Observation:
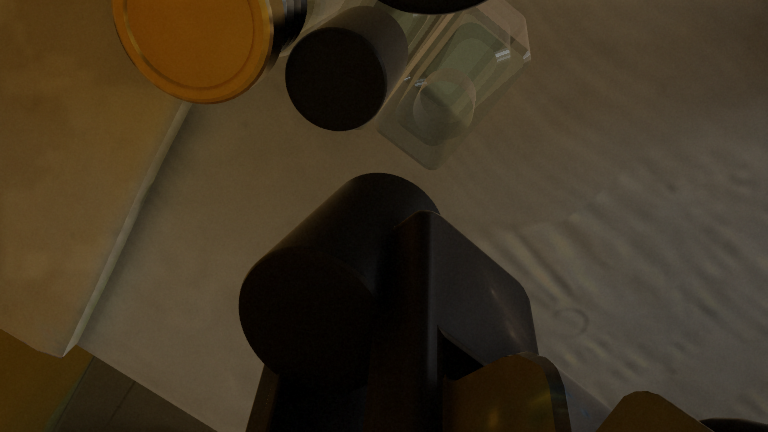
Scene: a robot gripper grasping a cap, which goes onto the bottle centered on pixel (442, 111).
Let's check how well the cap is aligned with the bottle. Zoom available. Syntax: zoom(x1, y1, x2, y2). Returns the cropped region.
zoom(210, 32, 610, 432)
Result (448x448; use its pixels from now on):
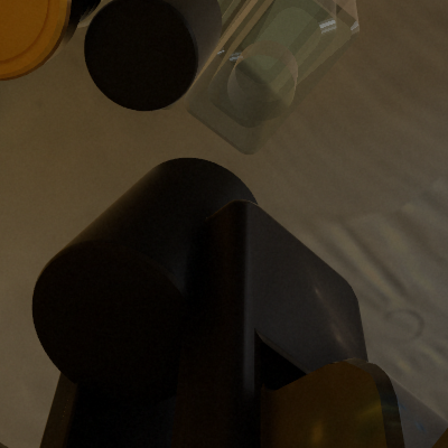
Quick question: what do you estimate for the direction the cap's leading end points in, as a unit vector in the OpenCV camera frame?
[0.31, -0.37, 0.88]
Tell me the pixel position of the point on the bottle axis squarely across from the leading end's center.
[230, 181]
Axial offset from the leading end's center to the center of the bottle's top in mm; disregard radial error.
41.6 mm
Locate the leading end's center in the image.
[194, 224]
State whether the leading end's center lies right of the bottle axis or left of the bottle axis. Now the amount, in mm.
left, 2.6 mm
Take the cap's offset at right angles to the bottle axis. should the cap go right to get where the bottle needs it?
yes
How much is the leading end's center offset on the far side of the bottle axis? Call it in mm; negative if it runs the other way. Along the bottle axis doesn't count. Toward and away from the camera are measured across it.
7.9
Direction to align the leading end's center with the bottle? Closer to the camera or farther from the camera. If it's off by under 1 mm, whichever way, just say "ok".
closer
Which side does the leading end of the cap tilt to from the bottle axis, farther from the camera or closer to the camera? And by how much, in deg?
farther, 1 degree
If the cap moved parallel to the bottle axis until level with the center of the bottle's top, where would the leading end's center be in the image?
[234, 122]
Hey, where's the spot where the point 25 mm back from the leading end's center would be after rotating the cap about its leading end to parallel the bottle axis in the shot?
[152, 335]
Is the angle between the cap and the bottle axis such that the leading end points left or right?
right
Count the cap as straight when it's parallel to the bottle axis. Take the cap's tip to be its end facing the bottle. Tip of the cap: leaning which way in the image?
Right
